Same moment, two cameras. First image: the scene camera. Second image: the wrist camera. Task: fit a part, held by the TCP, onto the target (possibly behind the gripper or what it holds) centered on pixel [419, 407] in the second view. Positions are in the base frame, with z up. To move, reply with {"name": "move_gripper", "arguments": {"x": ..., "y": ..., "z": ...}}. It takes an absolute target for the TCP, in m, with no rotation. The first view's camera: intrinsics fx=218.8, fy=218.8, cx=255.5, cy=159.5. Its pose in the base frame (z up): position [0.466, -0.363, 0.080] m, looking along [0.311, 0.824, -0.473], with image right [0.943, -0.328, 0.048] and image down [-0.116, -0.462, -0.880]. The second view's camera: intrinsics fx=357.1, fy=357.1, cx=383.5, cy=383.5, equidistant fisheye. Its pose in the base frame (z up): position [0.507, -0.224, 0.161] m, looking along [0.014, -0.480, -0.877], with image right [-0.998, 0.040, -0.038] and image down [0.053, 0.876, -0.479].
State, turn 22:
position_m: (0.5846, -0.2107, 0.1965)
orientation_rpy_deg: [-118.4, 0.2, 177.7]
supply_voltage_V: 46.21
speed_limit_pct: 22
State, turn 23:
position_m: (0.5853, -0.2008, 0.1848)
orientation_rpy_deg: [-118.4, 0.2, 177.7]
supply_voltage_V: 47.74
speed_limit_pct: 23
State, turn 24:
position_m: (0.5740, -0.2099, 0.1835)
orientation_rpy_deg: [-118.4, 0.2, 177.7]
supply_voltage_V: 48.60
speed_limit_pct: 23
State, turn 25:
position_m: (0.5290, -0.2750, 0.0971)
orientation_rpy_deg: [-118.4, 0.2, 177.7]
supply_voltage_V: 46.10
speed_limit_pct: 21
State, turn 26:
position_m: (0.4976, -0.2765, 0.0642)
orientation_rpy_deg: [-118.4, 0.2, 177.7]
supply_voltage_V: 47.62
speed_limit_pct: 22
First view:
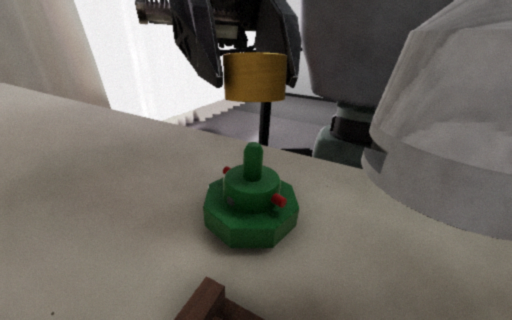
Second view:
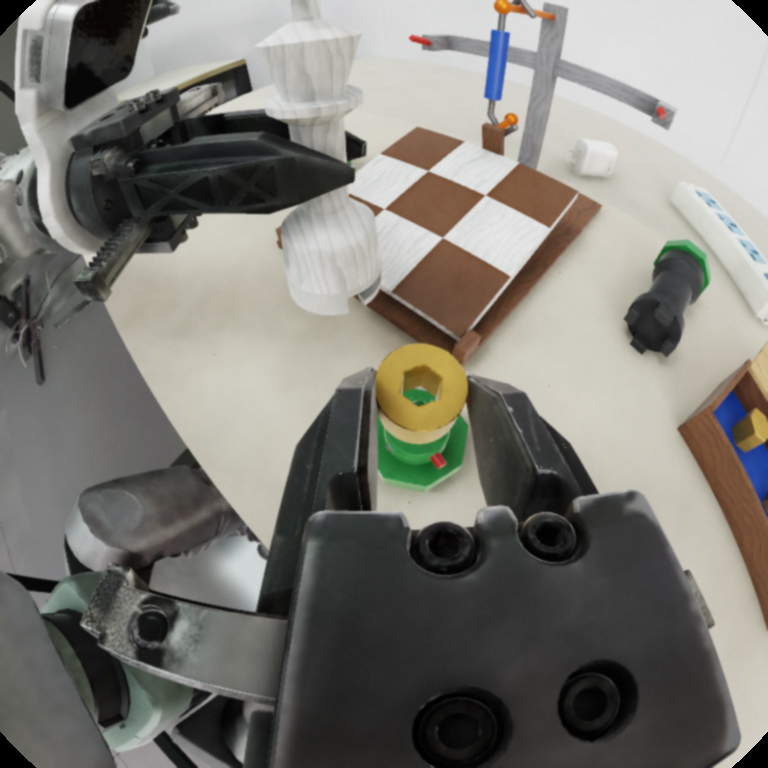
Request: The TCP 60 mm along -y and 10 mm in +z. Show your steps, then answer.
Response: Now at (0.4976, -0.2765, 0.0642)
Move by (0.0000, -0.0600, 0.0100)
x: 0.4976 + 0.0000 = 0.4976
y: -0.2765 - 0.0600 = -0.3365
z: 0.0642 + 0.0100 = 0.0742
Answer: {"name": "move_gripper", "arguments": {"x": 0.4976, "y": -0.3365, "z": 0.0742}}
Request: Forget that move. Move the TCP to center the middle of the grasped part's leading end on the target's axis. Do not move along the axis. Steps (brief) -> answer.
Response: Now at (0.4976, -0.2765, 0.0642)
Move by (-0.0020, -0.0070, 0.0000)
x: 0.4976 - 0.0020 = 0.4956
y: -0.2765 - 0.0070 = -0.2835
z: 0.0642 + 0.0000 = 0.0642
Answer: {"name": "move_gripper", "arguments": {"x": 0.4956, "y": -0.2835, "z": 0.0642}}
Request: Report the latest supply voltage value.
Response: 47.62 V
